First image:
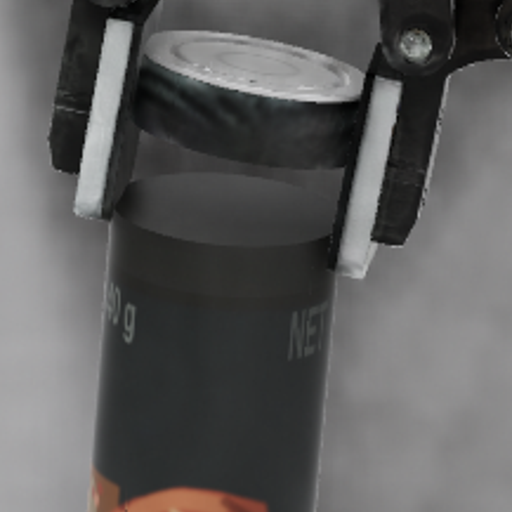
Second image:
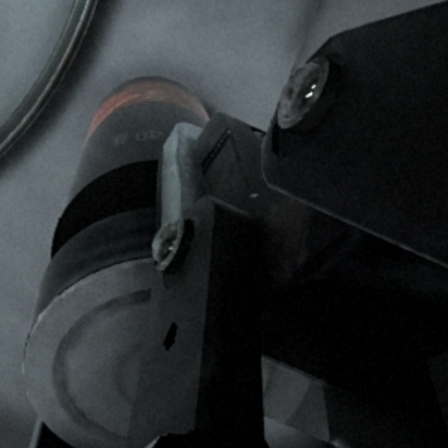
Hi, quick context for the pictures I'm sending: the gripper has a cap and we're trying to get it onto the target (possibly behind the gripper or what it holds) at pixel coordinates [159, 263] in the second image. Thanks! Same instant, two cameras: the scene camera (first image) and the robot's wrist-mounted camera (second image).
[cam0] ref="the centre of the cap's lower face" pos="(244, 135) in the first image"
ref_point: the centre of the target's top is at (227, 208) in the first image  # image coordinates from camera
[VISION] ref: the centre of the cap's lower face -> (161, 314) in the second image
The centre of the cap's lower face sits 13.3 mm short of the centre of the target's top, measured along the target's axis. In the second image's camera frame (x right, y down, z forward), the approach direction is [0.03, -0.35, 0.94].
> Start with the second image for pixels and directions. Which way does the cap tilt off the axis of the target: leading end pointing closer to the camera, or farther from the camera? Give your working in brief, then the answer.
If it were straight, the cap would be seen about 35° from end-on
It's seen about 42° from end-on
Its back end leans 42 - 35 = 7° farther from the camera, so its leading end points closer to the camera
=> closer
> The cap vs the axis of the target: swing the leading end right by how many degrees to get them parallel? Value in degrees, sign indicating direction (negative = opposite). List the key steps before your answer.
Leading end at (161, 314)
10 mm back along its center line: (165, 362)
If it were straight, that would be at (164, 355)
The difference has a component of 1.4 px right
At about 6.99 px/mm, that's 1.4 / 6.99 = 0.2 mm
Its back end leans asin(0.2 / 10) = 1° that way, so its leading end points left
=> 1
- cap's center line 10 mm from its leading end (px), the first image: (255, 79)
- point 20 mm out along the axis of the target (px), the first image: (236, 97)
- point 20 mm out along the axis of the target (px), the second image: (164, 330)
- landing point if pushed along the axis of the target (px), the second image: (158, 271)
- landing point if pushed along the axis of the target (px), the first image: (237, 208)
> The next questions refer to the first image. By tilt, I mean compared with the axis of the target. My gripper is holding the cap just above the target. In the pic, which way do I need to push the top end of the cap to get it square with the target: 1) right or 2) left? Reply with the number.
2
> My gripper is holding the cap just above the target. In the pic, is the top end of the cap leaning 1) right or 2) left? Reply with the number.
1
